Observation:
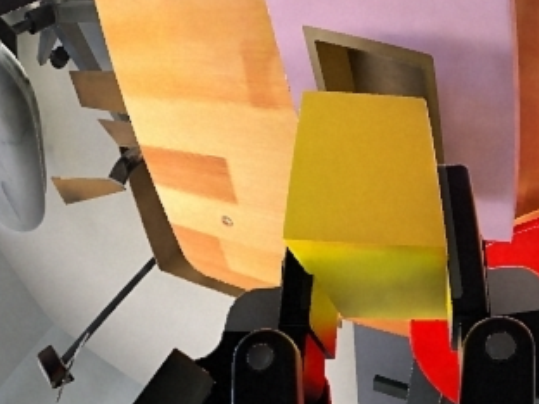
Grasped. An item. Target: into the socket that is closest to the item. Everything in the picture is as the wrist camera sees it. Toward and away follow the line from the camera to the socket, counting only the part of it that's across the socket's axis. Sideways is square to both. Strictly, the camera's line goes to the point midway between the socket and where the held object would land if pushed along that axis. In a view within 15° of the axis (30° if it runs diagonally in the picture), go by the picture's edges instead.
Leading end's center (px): (381, 148)
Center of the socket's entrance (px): (379, 119)
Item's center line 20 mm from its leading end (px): (383, 212)
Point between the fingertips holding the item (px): (385, 196)
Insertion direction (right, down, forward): [0.37, -0.57, 0.73]
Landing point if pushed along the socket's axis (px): (393, 128)
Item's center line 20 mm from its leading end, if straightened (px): (353, 193)

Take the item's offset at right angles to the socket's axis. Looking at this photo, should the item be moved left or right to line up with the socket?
It should be moved left.

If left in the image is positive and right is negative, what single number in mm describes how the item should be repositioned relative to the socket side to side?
+5 mm

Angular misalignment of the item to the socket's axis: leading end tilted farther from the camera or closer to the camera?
Closer
